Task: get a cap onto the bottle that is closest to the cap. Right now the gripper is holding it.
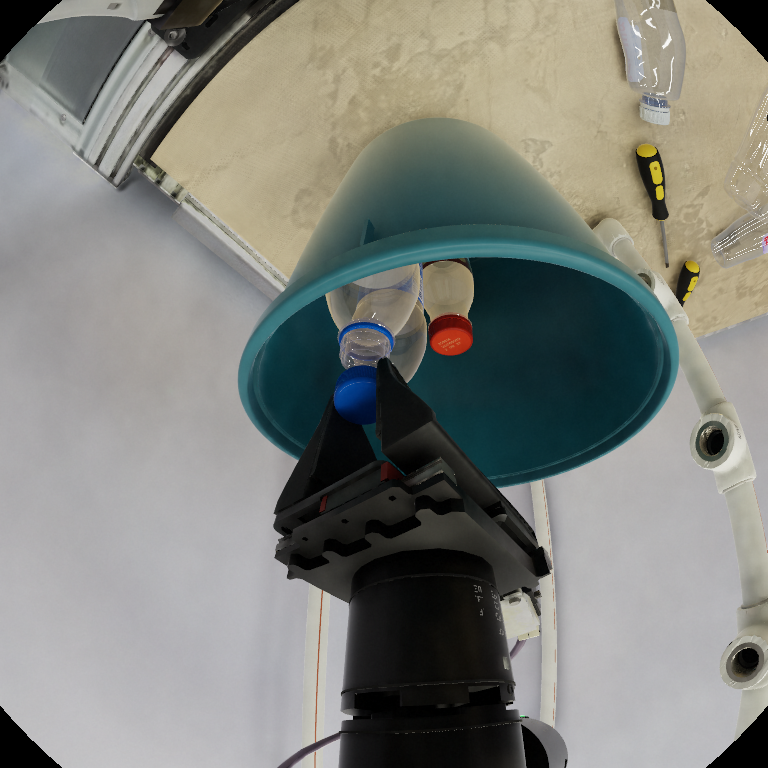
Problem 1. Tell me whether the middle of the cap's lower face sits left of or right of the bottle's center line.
right
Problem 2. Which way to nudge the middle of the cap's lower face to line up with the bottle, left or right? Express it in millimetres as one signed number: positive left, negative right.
1.4
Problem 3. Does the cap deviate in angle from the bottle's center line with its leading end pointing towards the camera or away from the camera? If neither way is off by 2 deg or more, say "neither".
away
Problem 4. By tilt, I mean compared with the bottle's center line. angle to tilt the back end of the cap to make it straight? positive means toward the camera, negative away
-23°
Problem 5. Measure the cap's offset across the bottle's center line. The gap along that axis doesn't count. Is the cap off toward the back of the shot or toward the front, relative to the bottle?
Toward the back
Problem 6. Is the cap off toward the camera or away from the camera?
away from the camera
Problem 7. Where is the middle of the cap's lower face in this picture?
[363, 389]
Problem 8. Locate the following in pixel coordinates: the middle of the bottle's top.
[363, 362]
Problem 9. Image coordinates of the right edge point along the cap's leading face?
[392, 392]
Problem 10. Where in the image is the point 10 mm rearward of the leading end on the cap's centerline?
[363, 400]
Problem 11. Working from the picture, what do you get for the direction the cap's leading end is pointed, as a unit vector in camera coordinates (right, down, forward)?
[0.00, -0.56, 0.83]
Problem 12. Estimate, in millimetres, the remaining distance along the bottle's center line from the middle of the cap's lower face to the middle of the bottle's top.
11.4 mm
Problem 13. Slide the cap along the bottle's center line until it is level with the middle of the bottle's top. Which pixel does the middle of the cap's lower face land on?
[365, 371]
